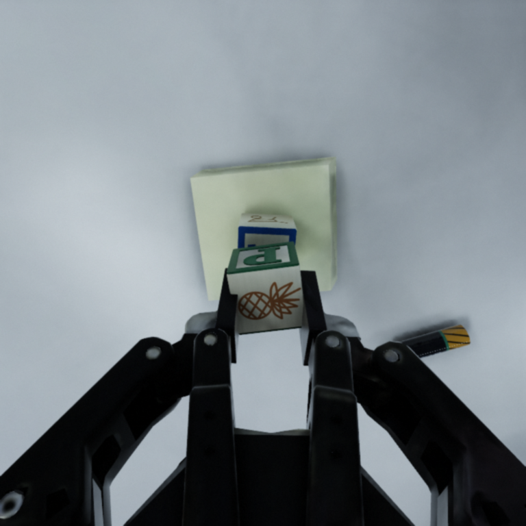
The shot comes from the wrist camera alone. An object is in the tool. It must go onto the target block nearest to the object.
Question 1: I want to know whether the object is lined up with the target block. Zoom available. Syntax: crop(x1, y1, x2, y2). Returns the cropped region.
crop(220, 210, 340, 330)
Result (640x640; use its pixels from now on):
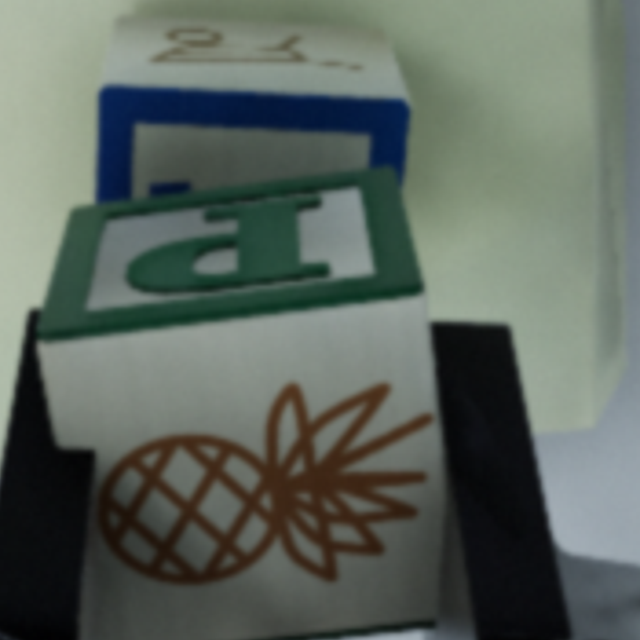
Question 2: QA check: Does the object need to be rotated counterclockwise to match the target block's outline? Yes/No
No
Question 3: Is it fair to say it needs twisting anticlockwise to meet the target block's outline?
No
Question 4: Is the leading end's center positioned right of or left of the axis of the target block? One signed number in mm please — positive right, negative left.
0.3
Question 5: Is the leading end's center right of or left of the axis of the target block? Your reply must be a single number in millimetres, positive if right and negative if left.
0.3
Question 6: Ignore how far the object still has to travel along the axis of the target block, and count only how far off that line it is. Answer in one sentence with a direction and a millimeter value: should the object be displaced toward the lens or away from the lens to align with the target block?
It should be displaced 5.6 mm toward the lens.
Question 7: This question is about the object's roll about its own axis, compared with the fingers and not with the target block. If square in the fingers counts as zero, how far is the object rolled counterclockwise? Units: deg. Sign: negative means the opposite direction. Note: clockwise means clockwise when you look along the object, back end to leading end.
9
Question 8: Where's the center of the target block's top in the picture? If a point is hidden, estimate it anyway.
(247, 240)
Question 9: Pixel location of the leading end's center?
(253, 335)
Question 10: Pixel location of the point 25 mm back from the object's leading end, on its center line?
(254, 458)
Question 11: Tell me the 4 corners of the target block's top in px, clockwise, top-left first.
(96, 84), (412, 98), (387, 386), (91, 374)
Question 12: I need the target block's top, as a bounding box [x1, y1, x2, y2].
[91, 84, 412, 386]
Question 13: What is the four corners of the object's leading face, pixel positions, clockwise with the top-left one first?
(69, 206), (395, 163), (428, 458), (122, 495)
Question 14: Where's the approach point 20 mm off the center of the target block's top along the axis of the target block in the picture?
(250, 321)
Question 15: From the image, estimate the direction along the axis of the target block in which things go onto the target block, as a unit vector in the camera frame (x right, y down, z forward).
[0.00, -0.37, 0.93]
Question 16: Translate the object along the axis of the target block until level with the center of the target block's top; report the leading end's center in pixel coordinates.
(252, 294)
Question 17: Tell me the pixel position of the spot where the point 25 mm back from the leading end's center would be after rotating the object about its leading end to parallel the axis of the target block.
(259, 460)
